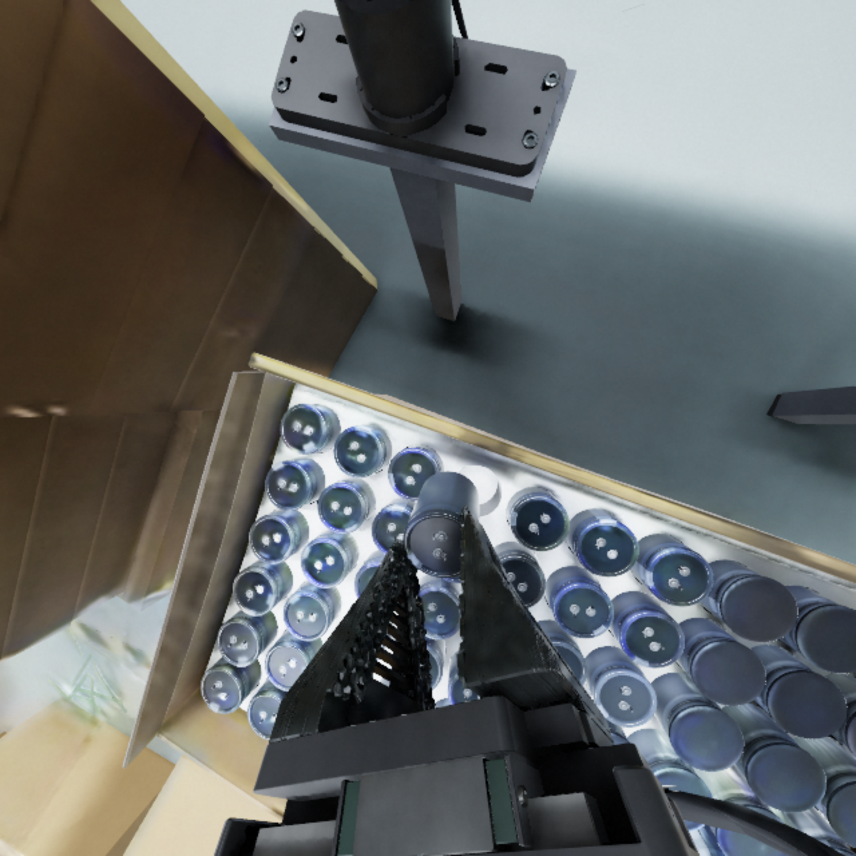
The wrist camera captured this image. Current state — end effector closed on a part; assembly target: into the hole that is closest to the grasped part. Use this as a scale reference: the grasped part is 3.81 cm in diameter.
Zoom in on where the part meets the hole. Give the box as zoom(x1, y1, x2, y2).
zoom(390, 440, 540, 590)
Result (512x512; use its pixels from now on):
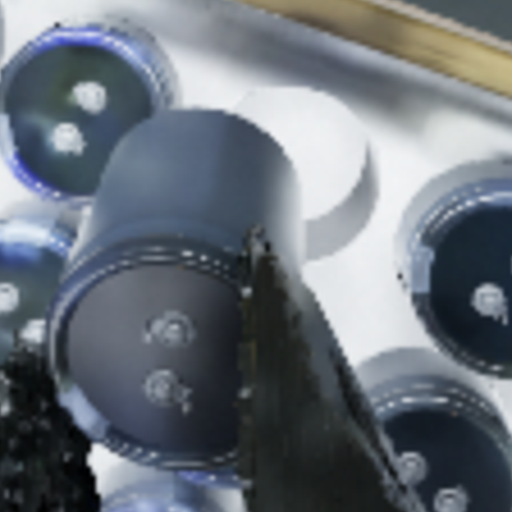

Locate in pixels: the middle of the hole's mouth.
[289, 176]

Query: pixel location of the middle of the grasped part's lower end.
[201, 197]

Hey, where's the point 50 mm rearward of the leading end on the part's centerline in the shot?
[168, 365]

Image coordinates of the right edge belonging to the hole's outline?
[381, 179]

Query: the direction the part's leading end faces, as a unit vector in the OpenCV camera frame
[0.17, -0.25, 0.95]

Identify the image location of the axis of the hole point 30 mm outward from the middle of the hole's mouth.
[292, 213]

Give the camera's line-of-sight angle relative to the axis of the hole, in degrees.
13°

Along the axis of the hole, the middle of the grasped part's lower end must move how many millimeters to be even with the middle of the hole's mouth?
Hard to tell when looking along the axis: roughly 23 to 46 mm. A look from the side would settle it.

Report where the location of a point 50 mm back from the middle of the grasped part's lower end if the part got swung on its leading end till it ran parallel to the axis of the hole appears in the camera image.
[178, 288]

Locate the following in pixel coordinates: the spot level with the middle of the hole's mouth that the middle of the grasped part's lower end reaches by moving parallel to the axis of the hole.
[210, 160]

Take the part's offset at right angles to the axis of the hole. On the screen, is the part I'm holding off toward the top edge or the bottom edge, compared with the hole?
top

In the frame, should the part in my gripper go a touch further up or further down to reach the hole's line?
down

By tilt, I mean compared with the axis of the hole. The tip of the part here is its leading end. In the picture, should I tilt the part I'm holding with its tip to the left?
Yes

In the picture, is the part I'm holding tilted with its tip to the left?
No

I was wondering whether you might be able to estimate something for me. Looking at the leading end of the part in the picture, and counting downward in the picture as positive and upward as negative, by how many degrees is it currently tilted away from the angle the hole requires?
-13°

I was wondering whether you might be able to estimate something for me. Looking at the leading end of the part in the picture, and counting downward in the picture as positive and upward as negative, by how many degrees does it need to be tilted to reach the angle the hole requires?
+13°
